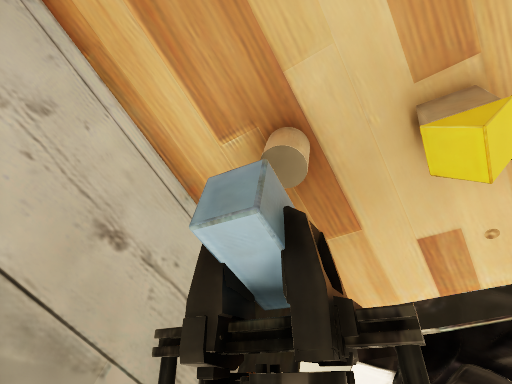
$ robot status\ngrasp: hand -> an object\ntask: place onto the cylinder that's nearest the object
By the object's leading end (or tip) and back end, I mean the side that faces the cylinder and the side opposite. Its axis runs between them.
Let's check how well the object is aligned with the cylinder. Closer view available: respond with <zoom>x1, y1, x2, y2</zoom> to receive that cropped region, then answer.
<zoom>160, 120, 360, 320</zoom>
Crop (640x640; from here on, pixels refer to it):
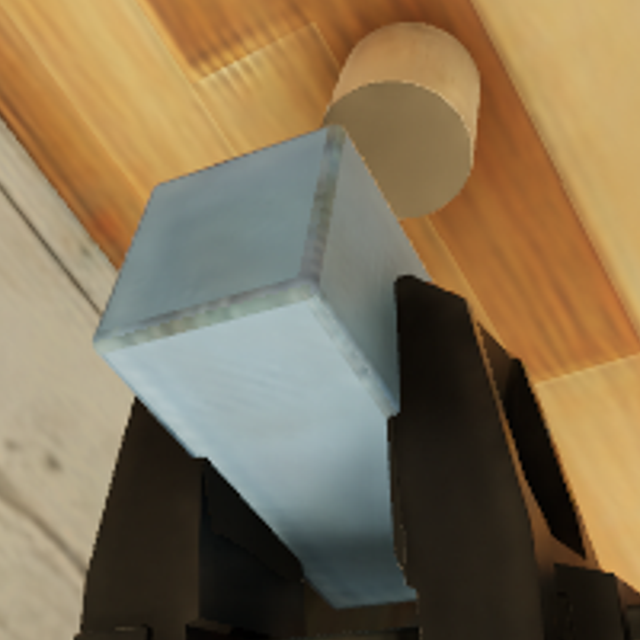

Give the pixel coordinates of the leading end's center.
[347, 308]

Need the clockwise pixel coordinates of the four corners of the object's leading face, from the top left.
[150, 181], [341, 114], [515, 417], [351, 448]

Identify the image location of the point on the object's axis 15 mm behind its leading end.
[335, 391]

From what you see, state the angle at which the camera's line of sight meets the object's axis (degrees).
46.7

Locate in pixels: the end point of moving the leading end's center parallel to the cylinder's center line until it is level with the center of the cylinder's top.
[386, 160]

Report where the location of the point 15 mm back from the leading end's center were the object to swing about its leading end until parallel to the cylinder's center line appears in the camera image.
[329, 378]

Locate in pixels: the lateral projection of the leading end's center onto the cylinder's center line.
[356, 301]

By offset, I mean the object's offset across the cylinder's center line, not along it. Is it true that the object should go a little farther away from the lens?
No

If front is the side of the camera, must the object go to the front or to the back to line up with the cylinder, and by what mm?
To the front, 1.7 mm.

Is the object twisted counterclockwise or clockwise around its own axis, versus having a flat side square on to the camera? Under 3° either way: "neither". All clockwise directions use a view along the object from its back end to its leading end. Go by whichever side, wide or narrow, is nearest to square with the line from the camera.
Counterclockwise

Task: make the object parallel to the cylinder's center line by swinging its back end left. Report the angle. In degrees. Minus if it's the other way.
4.4

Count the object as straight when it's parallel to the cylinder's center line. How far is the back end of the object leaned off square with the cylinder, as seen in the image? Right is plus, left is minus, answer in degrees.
4.4°

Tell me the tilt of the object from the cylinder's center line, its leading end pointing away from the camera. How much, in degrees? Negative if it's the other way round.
-8.4

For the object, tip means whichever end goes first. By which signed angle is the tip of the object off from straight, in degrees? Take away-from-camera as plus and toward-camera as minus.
-8.4°

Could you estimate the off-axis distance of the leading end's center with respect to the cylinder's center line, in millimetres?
1.9
